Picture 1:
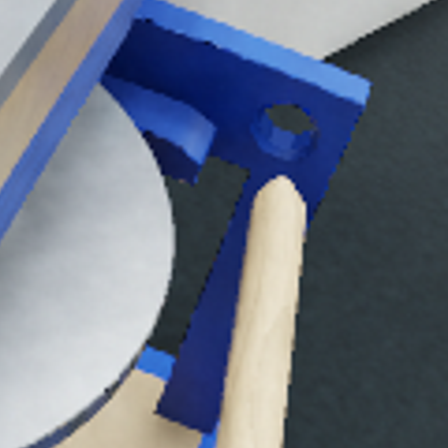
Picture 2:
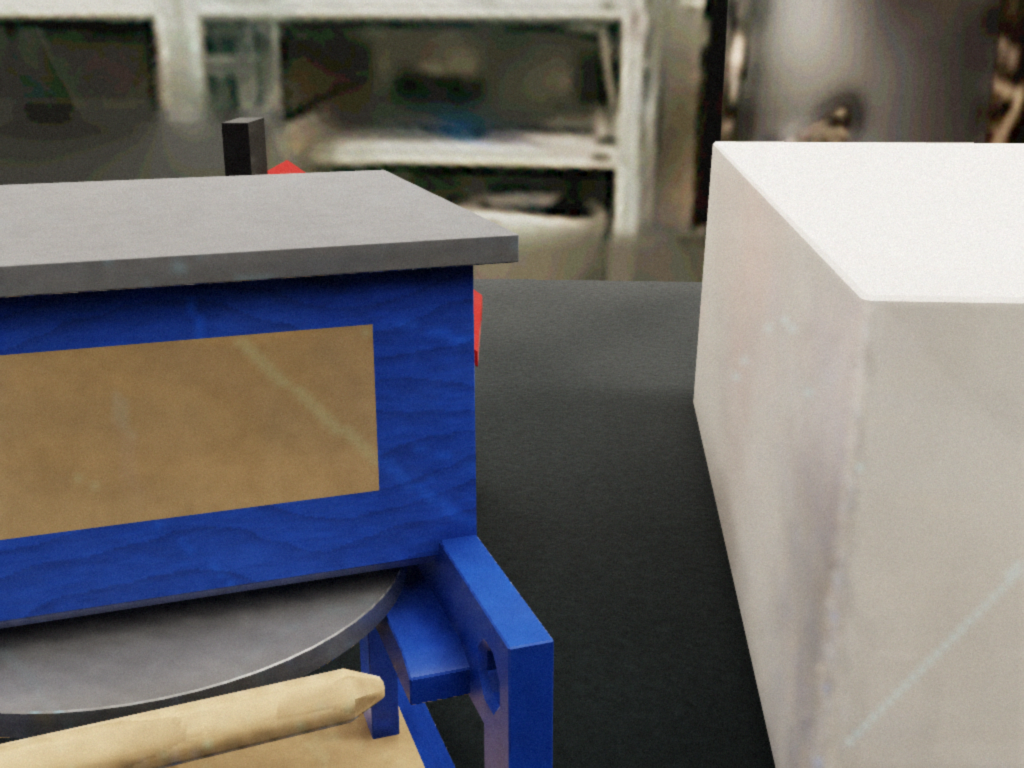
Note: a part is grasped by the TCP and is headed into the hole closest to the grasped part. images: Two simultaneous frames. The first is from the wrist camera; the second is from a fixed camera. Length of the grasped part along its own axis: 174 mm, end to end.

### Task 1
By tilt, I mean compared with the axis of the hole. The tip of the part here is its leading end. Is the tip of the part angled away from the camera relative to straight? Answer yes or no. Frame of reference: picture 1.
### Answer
yes
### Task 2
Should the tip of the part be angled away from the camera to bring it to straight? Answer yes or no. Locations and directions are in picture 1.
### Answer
no
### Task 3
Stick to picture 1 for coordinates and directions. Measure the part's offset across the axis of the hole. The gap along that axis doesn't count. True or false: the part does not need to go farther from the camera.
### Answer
False
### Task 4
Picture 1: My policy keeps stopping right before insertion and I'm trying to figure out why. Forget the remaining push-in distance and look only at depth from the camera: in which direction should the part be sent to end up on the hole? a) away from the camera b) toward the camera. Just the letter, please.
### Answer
a
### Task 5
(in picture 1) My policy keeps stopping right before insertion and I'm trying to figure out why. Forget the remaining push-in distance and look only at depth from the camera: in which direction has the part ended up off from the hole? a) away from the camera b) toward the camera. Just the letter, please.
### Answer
b
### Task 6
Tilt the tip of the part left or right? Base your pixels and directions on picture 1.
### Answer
Right
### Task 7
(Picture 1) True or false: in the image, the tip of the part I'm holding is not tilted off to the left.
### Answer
False
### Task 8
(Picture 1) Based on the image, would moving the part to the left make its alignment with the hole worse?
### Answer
No
